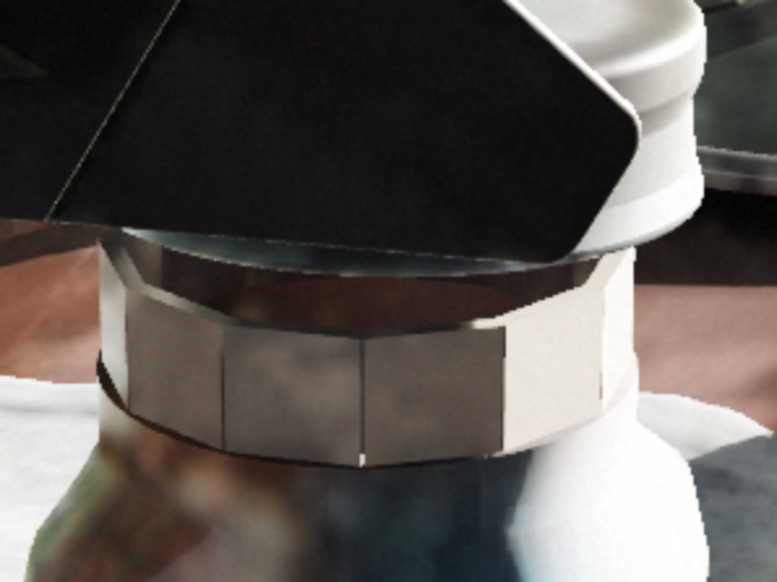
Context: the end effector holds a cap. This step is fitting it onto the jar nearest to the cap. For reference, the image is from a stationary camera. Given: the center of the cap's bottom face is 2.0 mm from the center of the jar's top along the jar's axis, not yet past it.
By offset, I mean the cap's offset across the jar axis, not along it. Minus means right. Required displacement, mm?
1.9 mm

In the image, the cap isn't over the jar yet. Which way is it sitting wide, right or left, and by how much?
Right, 1.9 mm

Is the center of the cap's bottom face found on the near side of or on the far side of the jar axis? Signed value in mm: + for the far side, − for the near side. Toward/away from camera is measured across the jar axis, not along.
4.6

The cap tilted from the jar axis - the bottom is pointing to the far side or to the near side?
near side

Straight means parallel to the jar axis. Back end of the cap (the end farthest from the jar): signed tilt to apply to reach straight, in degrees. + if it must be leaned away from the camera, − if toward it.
-4°

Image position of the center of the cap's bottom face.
[395, 188]

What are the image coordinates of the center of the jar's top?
[366, 239]

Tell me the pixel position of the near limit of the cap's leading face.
[396, 279]

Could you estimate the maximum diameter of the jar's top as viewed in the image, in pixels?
529 px

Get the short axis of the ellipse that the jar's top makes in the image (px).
182 px

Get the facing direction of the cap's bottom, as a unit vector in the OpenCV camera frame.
[-0.01, 0.93, 0.37]

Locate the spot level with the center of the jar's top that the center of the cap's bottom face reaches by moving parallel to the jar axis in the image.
[395, 216]
